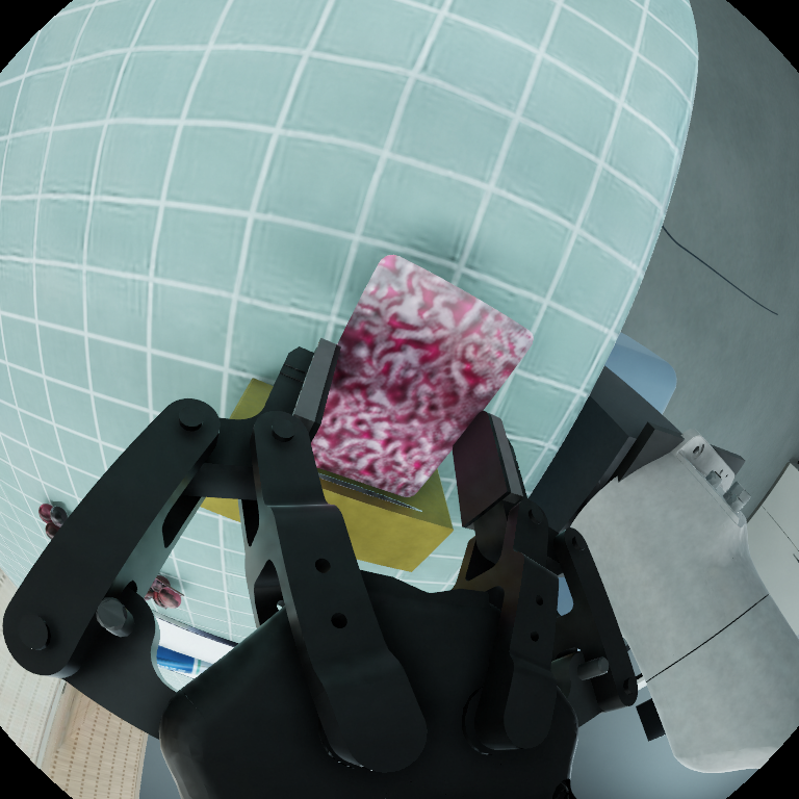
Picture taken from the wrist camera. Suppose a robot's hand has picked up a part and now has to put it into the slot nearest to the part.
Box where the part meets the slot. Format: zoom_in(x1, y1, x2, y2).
zoom_in(220, 290, 570, 640)
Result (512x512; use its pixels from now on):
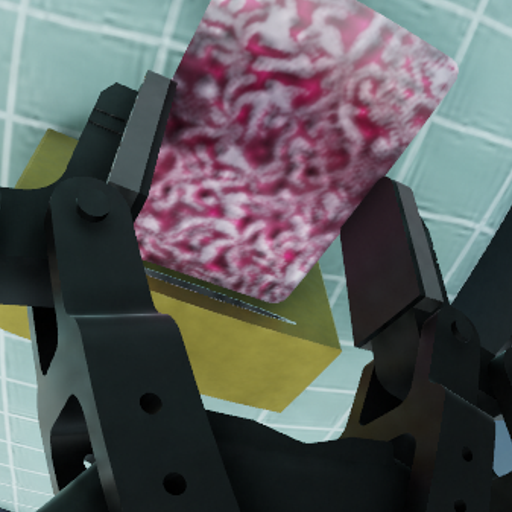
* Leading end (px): (192, 277)
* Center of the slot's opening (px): (198, 289)
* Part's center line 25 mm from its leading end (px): (231, 215)
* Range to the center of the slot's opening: 14.9 cm
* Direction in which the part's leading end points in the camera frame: [-0.47, 0.75, 0.47]
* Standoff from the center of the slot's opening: 2.2 mm
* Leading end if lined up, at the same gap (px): (201, 284)
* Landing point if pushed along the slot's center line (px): (188, 282)
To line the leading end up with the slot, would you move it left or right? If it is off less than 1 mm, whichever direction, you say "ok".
Right
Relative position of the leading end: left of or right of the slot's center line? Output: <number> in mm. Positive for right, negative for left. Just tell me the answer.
-3.4
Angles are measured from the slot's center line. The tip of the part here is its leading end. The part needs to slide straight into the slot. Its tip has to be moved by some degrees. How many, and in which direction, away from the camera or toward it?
4 degrees, toward the camera.
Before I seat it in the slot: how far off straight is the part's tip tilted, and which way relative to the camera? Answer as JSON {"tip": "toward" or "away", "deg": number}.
{"tip": "away", "deg": 4}
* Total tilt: 4 deg
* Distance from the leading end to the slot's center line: 3.4 mm
